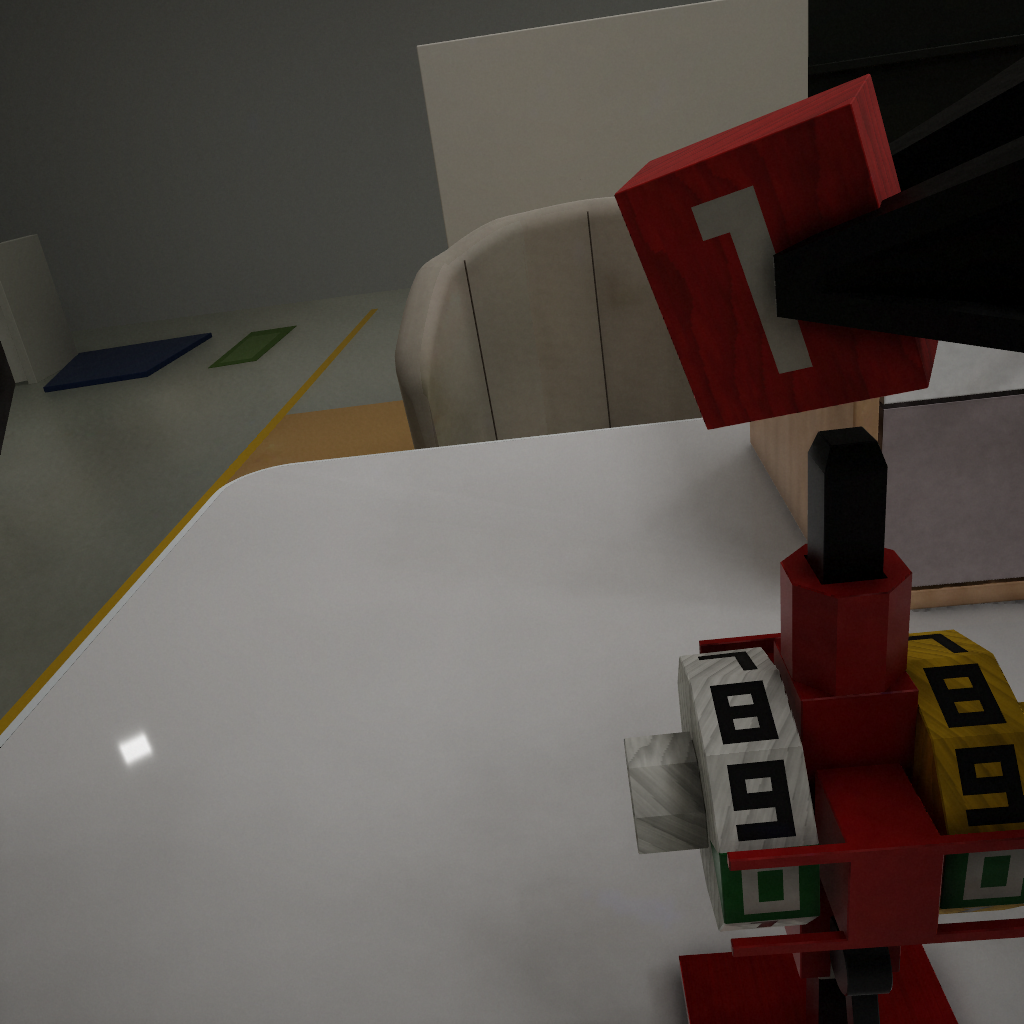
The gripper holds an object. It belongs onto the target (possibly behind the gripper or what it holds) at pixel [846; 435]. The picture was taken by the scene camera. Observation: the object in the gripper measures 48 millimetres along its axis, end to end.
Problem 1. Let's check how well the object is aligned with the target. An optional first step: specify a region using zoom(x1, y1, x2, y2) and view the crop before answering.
zoom(644, 140, 1024, 520)
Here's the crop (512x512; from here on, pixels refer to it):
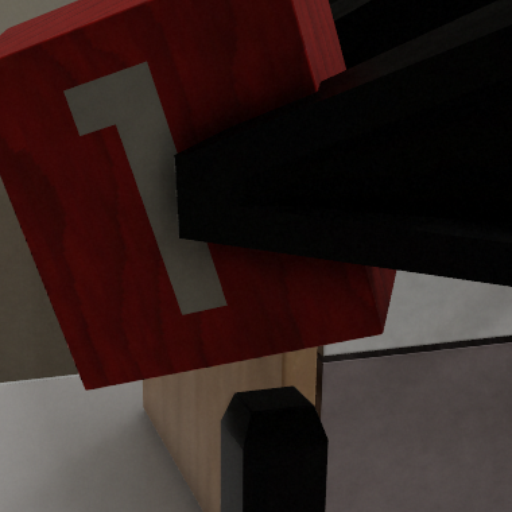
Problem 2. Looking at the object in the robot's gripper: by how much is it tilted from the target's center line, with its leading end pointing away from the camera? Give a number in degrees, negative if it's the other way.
+8
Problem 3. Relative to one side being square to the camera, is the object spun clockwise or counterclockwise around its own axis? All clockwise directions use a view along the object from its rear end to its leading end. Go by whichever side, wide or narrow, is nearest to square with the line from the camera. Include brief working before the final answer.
Across its leading end, its midline runs from (102, 359) to (391, 299)
Square to the camera, that would run from (97, 378) to (388, 280)
So it's rolled about 18° clockwise
=> Clockwise
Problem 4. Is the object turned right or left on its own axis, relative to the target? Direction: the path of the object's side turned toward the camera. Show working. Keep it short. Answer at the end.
Across its leading end, its midline runs from (102, 359) to (391, 299)
Matched to the target, that would run from (98, 383) to (384, 276)
So it's rolled about 23° left
=> Left
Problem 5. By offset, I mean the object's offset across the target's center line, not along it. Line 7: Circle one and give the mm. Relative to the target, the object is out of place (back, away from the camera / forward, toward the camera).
Forward, toward the camera, 5.2 mm
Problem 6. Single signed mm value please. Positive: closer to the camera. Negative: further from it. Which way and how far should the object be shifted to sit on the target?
-5.2
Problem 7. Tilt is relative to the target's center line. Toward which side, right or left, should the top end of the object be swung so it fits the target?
right
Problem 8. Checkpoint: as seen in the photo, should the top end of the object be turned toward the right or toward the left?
right
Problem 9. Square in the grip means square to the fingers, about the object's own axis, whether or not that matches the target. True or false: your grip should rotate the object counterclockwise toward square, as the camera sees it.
True
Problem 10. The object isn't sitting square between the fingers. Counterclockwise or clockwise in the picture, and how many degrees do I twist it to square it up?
Counterclockwise, 17°
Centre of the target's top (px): (272, 398)
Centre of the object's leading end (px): (236, 331)
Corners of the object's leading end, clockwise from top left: (119, 328), (398, 267), (383, 335), (85, 391)
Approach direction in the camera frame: [0.13, 0.90, 0.41]
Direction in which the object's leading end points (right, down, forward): [0.43, 0.81, 0.41]
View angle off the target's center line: 69 degrees
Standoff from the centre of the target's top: 11.9 mm
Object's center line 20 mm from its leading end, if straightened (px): (237, 186)
